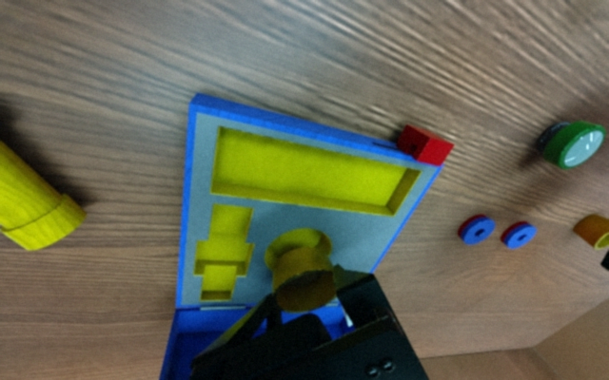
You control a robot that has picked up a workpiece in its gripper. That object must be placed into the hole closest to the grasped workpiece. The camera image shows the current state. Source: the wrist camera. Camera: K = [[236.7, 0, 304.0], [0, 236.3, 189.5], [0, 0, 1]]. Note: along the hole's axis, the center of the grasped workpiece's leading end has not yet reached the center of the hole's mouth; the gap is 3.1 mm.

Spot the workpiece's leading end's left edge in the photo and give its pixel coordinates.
[273, 274]

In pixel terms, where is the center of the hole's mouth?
[299, 254]

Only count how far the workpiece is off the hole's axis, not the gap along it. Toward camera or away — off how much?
13 mm away from the camera.

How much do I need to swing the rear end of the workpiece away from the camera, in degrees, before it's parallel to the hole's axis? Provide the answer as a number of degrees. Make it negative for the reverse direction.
-1

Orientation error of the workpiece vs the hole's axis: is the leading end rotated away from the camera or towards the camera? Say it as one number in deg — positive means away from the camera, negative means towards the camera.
-1

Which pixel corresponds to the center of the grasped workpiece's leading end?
[301, 266]

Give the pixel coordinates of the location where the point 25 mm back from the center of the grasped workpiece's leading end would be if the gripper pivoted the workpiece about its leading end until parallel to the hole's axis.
[307, 291]

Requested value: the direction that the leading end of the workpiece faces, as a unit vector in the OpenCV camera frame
[-0.22, -0.56, 0.80]

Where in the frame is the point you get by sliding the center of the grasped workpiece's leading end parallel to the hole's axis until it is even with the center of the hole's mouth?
[300, 263]

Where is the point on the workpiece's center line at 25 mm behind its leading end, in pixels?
[308, 292]

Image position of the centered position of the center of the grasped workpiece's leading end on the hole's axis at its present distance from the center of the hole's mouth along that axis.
[300, 257]
